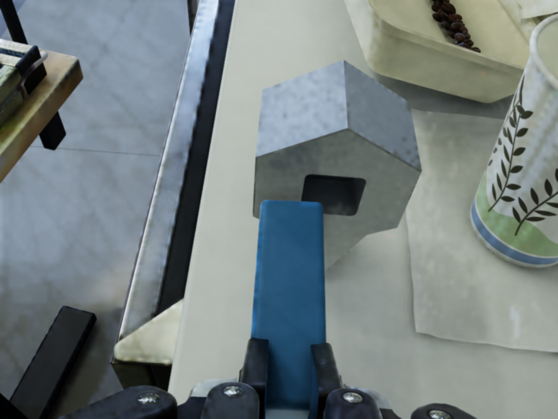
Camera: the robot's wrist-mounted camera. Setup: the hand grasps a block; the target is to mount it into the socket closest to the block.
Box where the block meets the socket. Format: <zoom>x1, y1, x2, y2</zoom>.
<zoom>100, 79, 440, 419</zoom>
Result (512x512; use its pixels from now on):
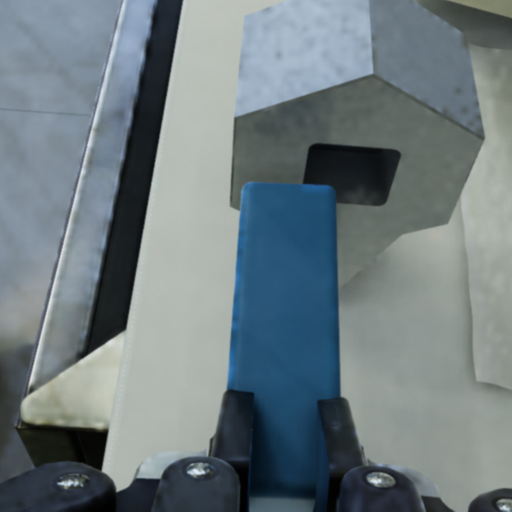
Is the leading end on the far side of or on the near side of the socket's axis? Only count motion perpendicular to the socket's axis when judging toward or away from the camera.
Near side
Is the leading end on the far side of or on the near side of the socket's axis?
Near side
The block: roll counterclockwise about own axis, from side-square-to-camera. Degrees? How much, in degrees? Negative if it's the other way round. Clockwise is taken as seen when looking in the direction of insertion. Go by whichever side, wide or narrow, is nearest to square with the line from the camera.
-1
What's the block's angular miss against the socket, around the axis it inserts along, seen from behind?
3 degrees counterclockwise
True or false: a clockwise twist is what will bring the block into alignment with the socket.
True
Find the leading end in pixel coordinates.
(287, 208)
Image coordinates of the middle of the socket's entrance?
(349, 176)
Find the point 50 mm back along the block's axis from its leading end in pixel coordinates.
(282, 385)
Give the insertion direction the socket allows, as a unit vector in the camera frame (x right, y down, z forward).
[0.04, -0.78, 0.62]
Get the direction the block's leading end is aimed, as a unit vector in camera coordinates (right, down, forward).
[0.04, -0.78, 0.62]
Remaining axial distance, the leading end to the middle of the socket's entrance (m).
0.015 m
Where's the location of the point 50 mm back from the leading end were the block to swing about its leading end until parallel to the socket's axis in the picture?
(281, 384)
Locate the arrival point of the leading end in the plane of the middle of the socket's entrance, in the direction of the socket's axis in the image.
(289, 164)
